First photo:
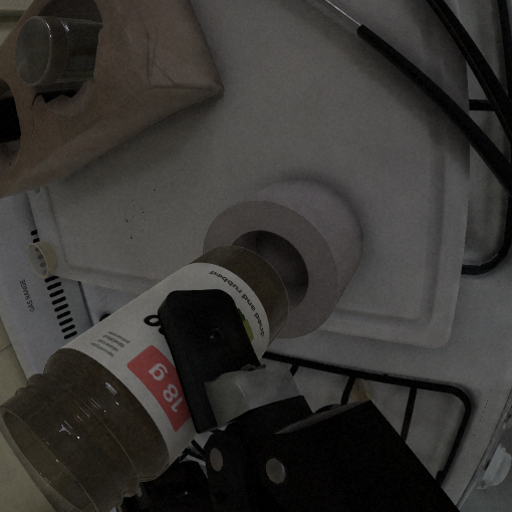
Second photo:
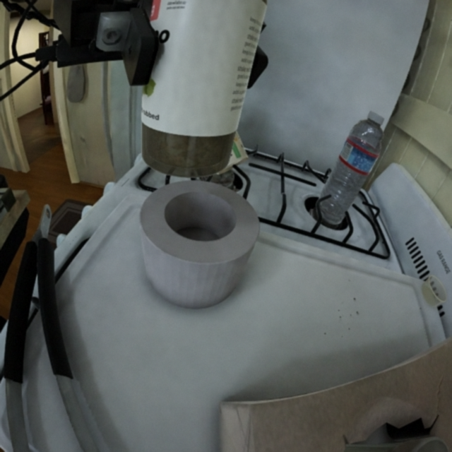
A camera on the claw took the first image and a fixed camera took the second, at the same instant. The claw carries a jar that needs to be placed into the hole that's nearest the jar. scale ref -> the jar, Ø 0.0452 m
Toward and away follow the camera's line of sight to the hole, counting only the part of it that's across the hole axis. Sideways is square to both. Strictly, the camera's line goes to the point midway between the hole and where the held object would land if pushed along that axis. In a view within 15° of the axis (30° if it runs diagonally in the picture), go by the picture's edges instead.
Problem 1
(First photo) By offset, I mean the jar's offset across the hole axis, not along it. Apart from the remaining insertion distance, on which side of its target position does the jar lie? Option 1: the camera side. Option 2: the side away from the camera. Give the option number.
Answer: 1
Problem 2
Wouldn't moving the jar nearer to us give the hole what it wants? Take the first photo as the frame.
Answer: No
